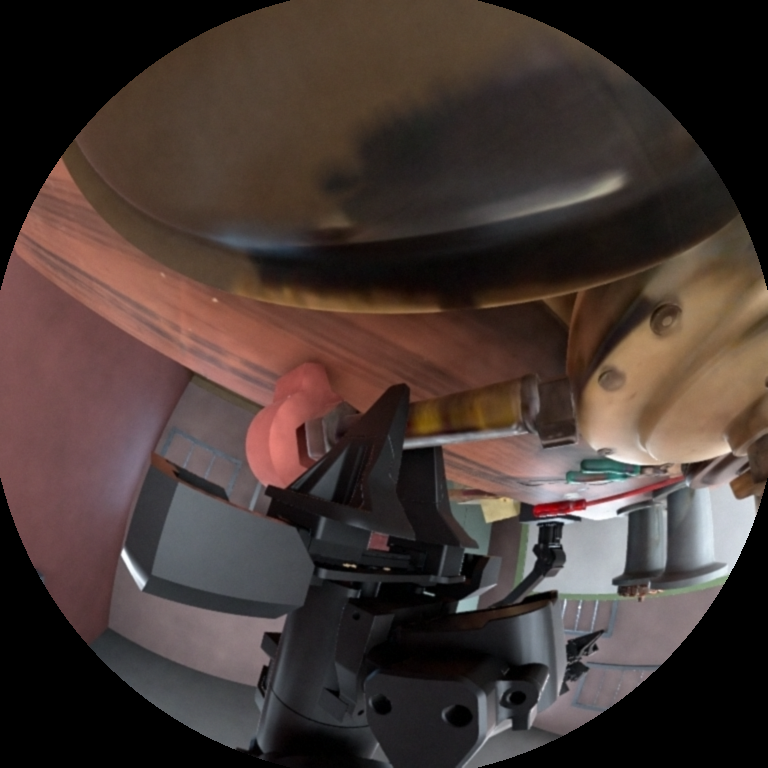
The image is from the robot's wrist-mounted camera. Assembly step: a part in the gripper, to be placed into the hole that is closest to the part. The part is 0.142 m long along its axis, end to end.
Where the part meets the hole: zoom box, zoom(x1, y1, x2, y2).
zoom(210, 210, 610, 610)
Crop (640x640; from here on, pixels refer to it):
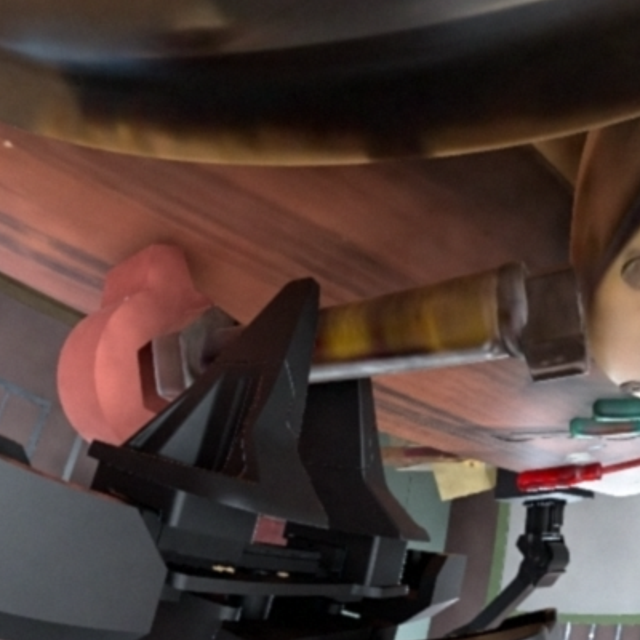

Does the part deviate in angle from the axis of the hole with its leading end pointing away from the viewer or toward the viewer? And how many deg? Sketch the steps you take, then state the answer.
Leading end at (190, 363)
50 mm back along its center line: (285, 350)
If it were straight, that would be at (278, 350)
The difference has a component of 7.4 px away from the viewer
At about 2.09 px/mm, that's 7.4 / 2.09 = 3.5 mm
Its back end leans asin(3.5 / 50) = 4° that way, so its leading end points toward the viewer
So: toward, 4°

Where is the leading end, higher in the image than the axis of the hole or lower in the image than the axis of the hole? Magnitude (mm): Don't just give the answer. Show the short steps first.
Leading end at (190, 363), hole at (181, 375)
Gap along the axis ≈ 4.0 mm
Pushed straight in, it lands at (185, 364)
Its miss has a component of 9.8 px toward the top of the picture
Scale that way ≈ 2.41 px/mm
Offset = 9.8 / 2.41 = 4.1 mm
So: higher, 4.1 mm

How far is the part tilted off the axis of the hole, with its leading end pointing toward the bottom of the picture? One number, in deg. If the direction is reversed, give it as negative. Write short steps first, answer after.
Leading end at (190, 363)
50 mm back along its center line: (285, 350)
If it were straight, that would be at (278, 350)
The difference has a component of 1.5 px toward the bottom of the picture
At about 3.03 px/mm, that's 1.5 / 3.03 = 0.5 mm
Its back end leans asin(0.5 / 50) = 1° that way, so its leading end points toward the top of the picture
So: -1

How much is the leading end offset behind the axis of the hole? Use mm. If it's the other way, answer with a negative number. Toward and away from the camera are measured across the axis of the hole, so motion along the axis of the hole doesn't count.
2.7

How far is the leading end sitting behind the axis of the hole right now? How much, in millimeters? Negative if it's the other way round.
2.7
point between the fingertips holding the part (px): (321, 299)
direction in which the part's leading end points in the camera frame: [-0.76, 0.22, 0.61]
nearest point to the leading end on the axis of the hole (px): (186, 374)
